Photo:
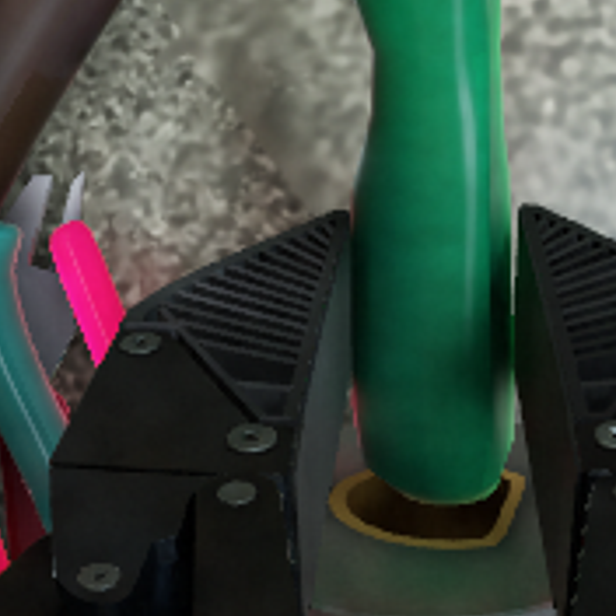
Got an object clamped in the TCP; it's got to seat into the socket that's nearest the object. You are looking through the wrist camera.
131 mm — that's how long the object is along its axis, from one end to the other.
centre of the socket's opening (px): (434, 501)
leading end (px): (444, 487)
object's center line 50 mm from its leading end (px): (435, 194)
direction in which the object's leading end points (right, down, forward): [0.03, 0.97, 0.24]
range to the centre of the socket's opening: 18.9 cm
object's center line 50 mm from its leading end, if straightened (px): (440, 186)
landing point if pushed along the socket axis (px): (444, 512)
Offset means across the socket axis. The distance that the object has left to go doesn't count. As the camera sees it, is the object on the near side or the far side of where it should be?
the near side
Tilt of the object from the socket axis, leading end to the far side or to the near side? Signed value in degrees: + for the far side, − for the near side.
5
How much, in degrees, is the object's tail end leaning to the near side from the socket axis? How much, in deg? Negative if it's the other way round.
5
